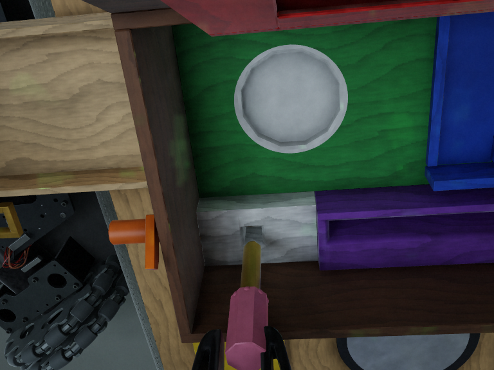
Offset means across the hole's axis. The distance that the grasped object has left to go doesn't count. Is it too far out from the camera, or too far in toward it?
Too far in toward the camera, 2.3 mm.
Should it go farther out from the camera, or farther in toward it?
Farther out from the camera, 2.3 mm.
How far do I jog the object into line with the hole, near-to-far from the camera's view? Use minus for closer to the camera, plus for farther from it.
+2.3 mm
